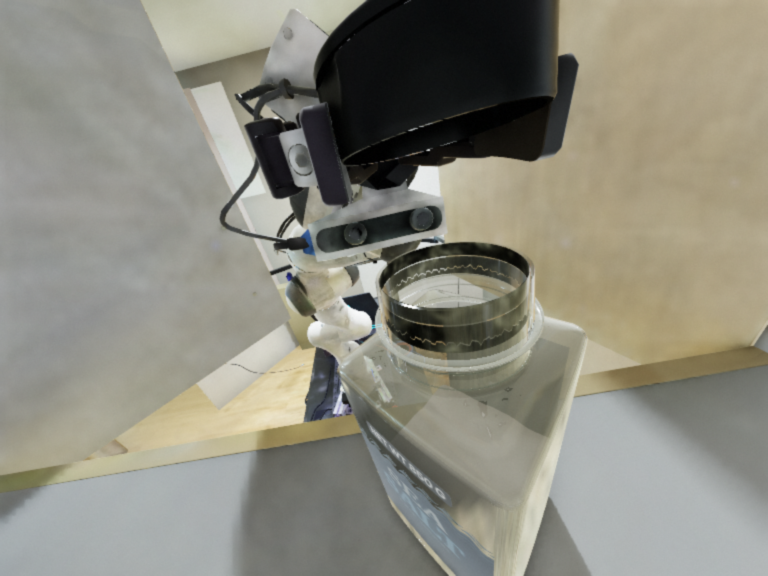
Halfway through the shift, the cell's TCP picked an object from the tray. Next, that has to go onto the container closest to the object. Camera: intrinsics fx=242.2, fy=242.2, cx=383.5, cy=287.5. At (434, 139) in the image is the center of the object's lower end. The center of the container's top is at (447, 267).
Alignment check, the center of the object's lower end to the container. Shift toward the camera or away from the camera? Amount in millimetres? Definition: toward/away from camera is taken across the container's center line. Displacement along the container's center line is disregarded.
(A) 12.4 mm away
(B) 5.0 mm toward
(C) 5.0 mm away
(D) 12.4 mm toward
B

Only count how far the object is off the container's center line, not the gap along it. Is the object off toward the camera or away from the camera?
away from the camera

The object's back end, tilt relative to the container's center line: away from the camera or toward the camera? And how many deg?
4.7 deg away

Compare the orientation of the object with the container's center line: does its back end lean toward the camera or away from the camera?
Away

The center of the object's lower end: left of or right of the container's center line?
Left

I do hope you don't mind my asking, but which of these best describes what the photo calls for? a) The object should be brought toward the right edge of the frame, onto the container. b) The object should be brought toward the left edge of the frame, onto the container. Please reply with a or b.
a

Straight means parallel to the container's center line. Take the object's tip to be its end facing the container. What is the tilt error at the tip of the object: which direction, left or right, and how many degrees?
Right, 3.2°

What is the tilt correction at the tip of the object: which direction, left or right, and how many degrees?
Left, 3.2°
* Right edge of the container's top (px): (531, 259)
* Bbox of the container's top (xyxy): [374, 240, 535, 311]
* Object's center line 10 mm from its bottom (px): (428, 95)
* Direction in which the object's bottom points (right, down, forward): [0.24, 0.89, 0.38]
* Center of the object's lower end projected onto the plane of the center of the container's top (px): (445, 261)
